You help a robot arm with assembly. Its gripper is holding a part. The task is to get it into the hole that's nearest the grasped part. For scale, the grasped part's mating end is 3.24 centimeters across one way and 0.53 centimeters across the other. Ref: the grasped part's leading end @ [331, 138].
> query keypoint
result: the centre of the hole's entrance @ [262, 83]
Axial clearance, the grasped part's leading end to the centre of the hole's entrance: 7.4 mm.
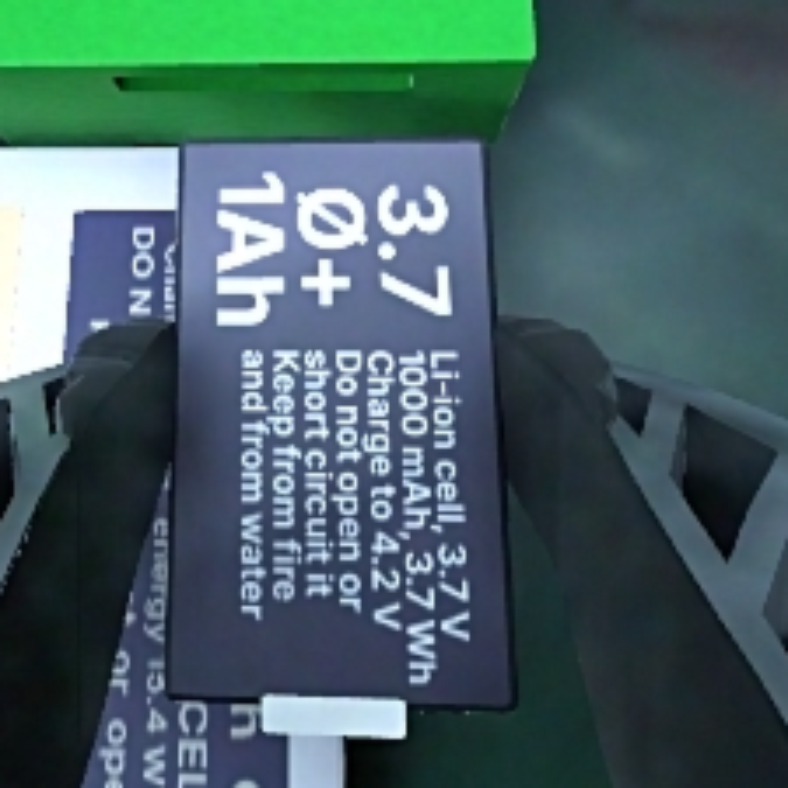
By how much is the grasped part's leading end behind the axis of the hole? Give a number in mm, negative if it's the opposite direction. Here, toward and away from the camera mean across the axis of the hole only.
-4.7

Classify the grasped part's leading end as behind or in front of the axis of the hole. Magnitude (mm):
in front, 4.7 mm

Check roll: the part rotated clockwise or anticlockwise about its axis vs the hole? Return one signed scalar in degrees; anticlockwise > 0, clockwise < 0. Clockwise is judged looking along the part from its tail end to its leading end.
1

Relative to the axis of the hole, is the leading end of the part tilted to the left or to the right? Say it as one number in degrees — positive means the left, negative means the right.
0

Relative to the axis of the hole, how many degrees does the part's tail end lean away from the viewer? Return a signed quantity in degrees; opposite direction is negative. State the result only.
4
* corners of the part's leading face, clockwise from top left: [176, 136], [488, 133], [484, 141], [184, 144]
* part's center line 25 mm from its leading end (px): [335, 391]
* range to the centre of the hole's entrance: 13.0 cm
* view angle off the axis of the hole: 74 degrees
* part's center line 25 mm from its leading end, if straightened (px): [334, 391]
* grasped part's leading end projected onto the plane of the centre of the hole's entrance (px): [331, 71]
